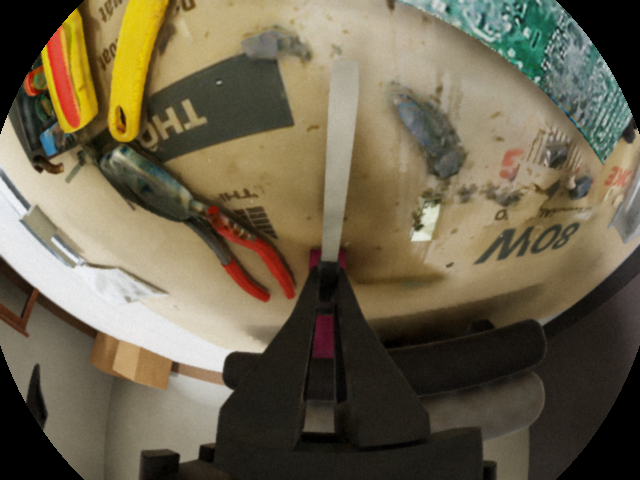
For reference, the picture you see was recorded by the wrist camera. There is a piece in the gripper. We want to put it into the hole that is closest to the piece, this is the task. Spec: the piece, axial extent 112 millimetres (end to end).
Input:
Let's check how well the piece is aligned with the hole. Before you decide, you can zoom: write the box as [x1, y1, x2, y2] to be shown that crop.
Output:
[270, 260, 370, 360]
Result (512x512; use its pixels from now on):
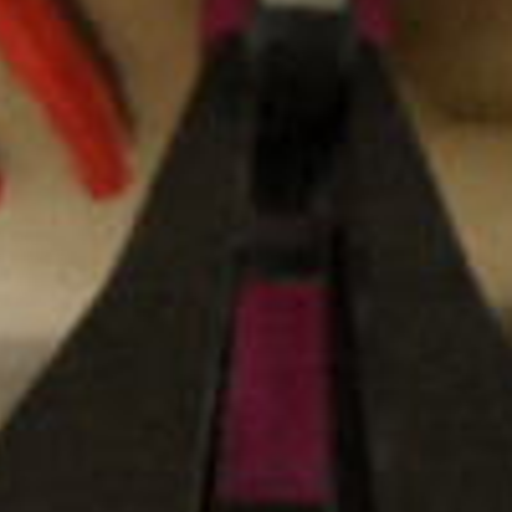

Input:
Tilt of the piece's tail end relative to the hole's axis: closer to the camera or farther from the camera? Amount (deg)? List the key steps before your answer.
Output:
Leading end at (283, 193)
30 mm back along its center line: (298, 50)
If it were straight, that would be at (293, 50)
The difference has a component of 0.4 px closer to the camera
At about 9.78 px/mm, that's 0.4 / 9.78 = 0.0 mm
Its tail end leans asin(0.0 / 30) = 0° that way
=> 0 degrees

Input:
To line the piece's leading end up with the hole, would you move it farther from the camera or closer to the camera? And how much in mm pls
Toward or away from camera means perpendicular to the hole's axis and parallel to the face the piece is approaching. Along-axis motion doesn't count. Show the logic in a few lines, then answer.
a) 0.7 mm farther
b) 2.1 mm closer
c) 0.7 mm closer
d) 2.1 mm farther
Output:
Leading end at (283, 193), hole at (279, 241)
Gap along the axis ≈ 19.0 mm
Pushed straight in, it lands at (279, 257)
Its miss has a component of 16.0 px closer to the camera
Scale that way ≈ 7.45 px/mm
Offset = 16.0 / 7.45 = 2.1 mm
=> d
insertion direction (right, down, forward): [-0.01, 0.63, 0.78]
